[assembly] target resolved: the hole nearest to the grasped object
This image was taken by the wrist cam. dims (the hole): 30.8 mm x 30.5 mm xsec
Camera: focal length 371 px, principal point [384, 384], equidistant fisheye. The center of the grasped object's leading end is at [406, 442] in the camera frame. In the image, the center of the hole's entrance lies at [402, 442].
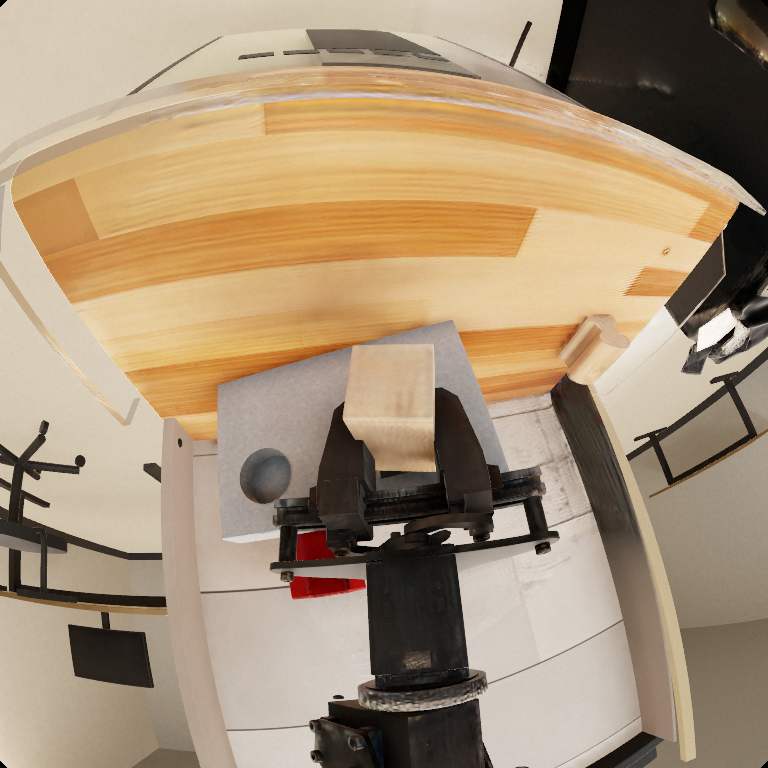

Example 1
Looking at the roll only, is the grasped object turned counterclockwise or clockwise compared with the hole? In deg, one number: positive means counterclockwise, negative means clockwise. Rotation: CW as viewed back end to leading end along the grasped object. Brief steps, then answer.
Across its leading end, its midline runs from [376, 441] to [436, 442]
Matched to the hole, that would run from [376, 449] to [435, 434]
So it's rolled about 16° clockwise
=> -16
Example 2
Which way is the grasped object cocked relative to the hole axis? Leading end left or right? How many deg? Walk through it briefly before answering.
Leading end at [406, 442]
50 mm back along its center line: [393, 394]
If it were straight, that would be at [391, 396]
The difference has a component of 2.6 px right
At about 2.8 px/mm, that's 2.6 / 2.8 = 0.9 mm
Its back end leans asin(0.9 / 50) = 1° that way, so its leading end points left
=> left, 1°
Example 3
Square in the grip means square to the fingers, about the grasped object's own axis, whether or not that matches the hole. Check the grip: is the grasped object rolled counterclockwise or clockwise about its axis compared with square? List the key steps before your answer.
Across its leading end, its midline runs from [376, 441] to [436, 442]
Square in the fingers, that would run from [376, 446] to [436, 438]
So it's rolled about 9° clockwise
=> clockwise
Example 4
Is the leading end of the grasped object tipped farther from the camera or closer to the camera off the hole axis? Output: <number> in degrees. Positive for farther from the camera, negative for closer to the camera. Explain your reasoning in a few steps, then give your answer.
If it were straight, the grasped object would be seen about 20° from end-on
It's seen about 21° from end-on
Its back end leans 21 - 20 = 1° farther from the camera, so its leading end points closer to the camera
=> -1
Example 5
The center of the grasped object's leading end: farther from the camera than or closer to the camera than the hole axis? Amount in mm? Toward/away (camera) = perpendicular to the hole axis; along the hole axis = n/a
closer, 1.8 mm
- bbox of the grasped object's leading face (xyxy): [373, 414, 437, 472]
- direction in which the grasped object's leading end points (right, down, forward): [0.14, 0.48, 0.86]
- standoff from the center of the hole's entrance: 3.1 mm
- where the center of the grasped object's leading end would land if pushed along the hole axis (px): [406, 444]
